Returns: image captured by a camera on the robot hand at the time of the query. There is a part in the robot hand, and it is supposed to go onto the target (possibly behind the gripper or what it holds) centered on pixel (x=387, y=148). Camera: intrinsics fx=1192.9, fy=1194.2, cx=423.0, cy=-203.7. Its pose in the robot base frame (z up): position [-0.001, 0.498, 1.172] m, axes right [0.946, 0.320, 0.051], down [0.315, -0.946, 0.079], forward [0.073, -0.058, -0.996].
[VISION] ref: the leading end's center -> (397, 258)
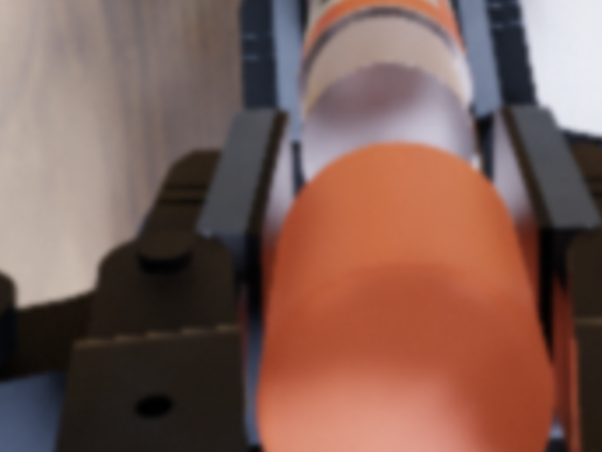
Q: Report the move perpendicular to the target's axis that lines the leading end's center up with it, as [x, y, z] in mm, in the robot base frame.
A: [-1.0, 1.5, 0.0]
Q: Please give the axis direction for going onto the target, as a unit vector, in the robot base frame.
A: [0.00, 0.00, -1.00]
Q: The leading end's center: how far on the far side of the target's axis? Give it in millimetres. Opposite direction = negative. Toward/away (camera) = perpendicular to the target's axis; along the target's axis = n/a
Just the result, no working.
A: 1.7
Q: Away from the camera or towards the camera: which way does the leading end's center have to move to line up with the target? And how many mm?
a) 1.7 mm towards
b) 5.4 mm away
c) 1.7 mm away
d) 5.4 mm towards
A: a
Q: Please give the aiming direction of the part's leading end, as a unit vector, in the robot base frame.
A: [0.00, 0.00, -1.00]
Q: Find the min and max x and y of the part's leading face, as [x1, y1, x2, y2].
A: [276, 141, 517, 374]
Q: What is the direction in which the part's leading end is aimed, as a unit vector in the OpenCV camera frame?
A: [-0.05, -0.08, 1.00]
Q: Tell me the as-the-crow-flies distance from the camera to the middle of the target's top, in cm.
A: 16.9 cm
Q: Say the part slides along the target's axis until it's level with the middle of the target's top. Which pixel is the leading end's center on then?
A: (391, 161)
